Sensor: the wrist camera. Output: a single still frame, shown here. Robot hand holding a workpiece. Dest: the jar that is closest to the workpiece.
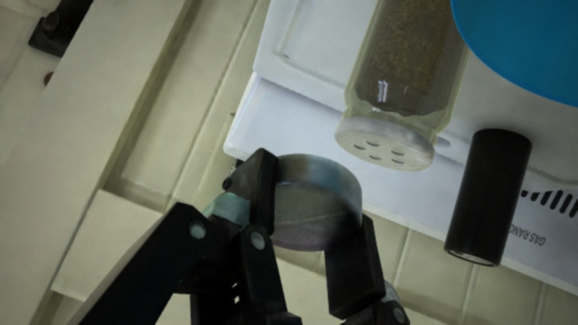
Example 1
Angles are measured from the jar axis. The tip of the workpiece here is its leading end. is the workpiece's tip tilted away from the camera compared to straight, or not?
yes

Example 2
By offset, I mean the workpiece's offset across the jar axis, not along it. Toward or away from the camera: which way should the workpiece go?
Toward the camera

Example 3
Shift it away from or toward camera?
Toward

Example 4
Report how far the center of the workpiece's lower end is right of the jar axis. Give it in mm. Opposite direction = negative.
-23

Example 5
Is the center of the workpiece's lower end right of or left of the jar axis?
left
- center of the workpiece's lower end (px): (304, 191)
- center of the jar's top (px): (380, 152)
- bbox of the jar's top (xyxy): [333, 130, 430, 172]
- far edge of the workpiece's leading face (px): (302, 223)
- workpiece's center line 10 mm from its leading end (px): (302, 212)
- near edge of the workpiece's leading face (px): (306, 152)
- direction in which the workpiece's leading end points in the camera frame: [0.11, -0.74, 0.66]
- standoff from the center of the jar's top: 24 mm
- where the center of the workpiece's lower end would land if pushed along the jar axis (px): (324, 137)
